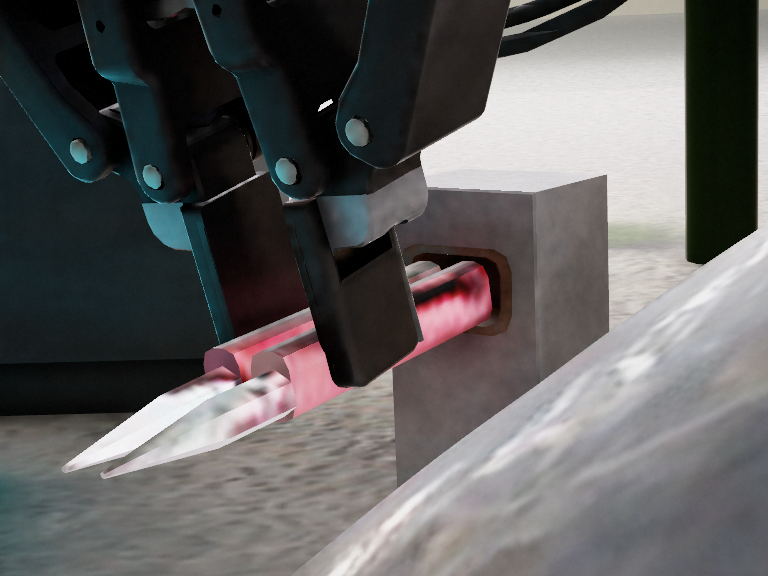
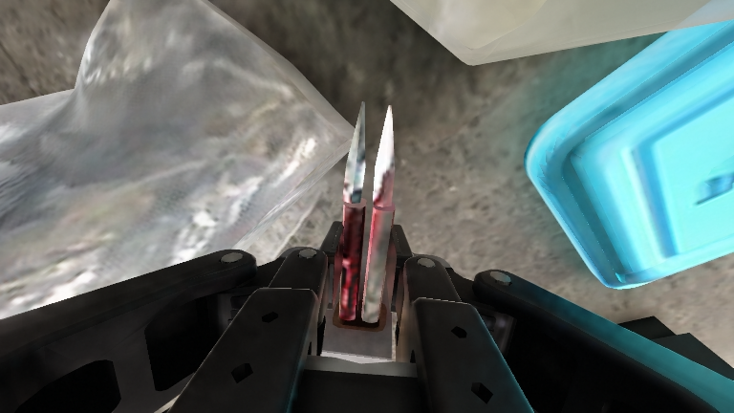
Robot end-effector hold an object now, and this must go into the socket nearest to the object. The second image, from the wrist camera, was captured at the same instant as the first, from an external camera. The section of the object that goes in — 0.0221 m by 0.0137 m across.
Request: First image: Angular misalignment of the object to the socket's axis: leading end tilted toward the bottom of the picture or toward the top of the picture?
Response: Up

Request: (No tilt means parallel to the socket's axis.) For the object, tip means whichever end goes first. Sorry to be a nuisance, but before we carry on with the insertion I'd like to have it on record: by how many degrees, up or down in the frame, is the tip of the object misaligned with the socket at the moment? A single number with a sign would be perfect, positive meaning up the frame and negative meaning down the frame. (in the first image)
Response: +4.7°

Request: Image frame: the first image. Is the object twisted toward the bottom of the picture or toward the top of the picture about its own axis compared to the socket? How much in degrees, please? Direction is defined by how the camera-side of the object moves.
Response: 4.7° up

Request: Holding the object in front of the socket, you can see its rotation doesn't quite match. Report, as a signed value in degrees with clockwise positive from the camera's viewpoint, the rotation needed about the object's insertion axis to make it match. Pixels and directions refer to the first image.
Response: +4.7 degrees

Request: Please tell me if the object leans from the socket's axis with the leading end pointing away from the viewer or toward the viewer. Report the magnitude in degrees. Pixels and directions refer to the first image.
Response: 5.0° toward

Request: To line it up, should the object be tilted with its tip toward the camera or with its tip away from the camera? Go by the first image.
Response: Tilt it 5.0° with its tip away from the camera.

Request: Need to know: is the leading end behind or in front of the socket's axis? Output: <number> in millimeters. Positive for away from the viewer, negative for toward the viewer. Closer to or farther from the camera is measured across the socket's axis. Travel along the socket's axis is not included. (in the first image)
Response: 0

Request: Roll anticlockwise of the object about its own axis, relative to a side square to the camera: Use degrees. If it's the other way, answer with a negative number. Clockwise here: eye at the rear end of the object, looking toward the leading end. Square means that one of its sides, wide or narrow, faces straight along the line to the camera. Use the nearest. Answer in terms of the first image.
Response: -20.3
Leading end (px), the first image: (450, 291)
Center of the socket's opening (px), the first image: (454, 289)
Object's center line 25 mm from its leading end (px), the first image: (377, 325)
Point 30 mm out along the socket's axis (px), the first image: (372, 315)
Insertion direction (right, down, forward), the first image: [0.59, -0.18, 0.79]
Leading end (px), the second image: (359, 311)
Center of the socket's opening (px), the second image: (360, 314)
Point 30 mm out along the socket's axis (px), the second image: (360, 272)
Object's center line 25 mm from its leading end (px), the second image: (363, 274)
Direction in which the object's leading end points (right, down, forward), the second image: [-0.09, 0.93, 0.35]
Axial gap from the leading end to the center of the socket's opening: 2 mm
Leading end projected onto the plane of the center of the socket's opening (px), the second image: (359, 313)
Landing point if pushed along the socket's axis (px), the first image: (455, 289)

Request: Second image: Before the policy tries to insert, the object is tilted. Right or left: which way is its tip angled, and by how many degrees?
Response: Left, 3.9 degrees

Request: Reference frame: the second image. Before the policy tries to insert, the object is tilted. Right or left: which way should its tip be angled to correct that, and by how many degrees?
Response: Right, 3.9 degrees

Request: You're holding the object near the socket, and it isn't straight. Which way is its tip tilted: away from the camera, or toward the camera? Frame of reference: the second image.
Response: toward
